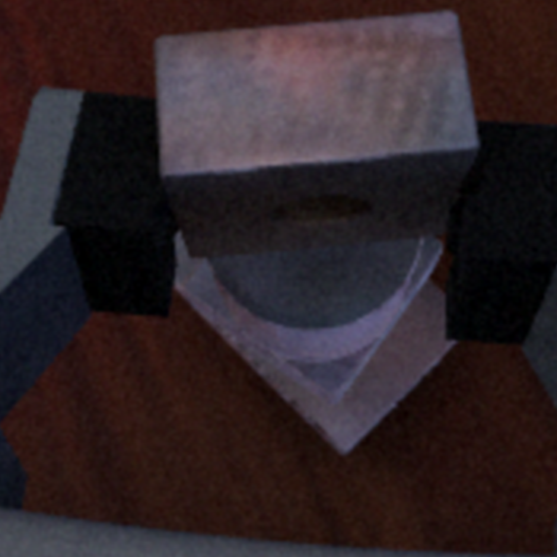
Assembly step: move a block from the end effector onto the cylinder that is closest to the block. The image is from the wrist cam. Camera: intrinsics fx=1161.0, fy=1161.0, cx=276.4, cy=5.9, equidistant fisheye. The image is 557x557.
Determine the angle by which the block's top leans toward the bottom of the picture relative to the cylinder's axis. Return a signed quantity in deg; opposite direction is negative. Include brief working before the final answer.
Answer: Lower end at [311, 189]
20 mm back along its center line: [313, 125]
If it were straight, that would be at [310, 133]
The difference has a component of 8.0 px toward the top of the picture
At about 9.5 px/mm, that's 8.0 / 9.5 = 0.8 mm
Its top leans asin(0.8 / 20) = 2° that way, so its lower end points toward the bottom of the picture
Final answer: -2

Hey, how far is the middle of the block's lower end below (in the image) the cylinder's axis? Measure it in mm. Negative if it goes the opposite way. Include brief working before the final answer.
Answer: Lower end at [311, 189], cylinder at [312, 221]
Gap along the axis ≈ 16.7 mm
Pushed straight on, it lands at [312, 224]
Its miss has a component of 3.4 px toward the bottom of the picture
Scale that way ≈ 7.47 px/mm
Offset = 3.4 / 7.47 = 0.5 mm
Final answer: +0.5

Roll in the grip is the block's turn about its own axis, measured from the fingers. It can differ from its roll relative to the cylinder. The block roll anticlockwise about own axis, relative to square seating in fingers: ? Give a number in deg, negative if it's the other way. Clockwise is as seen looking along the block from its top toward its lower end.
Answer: +10
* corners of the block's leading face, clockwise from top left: [181, 142], [429, 119], [446, 236], [188, 260]
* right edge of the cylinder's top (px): [425, 219]
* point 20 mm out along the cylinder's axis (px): [311, 177]
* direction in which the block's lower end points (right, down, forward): [0.02, 0.46, 0.89]
